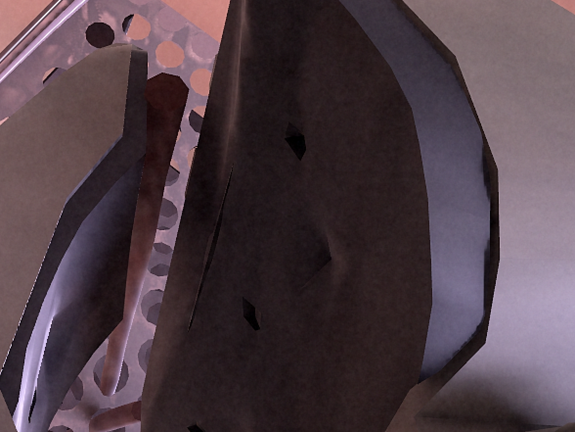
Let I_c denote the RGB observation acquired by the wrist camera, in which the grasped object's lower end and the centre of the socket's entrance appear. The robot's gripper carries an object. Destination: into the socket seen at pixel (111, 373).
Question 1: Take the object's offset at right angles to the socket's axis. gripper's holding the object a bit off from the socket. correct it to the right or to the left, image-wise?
to the right

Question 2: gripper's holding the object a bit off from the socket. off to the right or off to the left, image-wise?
to the left

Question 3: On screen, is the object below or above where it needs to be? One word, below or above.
below

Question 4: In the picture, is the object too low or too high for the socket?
It's too low in the picture.

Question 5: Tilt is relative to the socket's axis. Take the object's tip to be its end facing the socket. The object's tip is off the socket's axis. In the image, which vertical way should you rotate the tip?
Up

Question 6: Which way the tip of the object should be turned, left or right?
It should be turned to the left.

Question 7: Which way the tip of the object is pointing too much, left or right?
It points too much to the right.

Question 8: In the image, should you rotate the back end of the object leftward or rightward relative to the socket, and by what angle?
Rightward, 7°
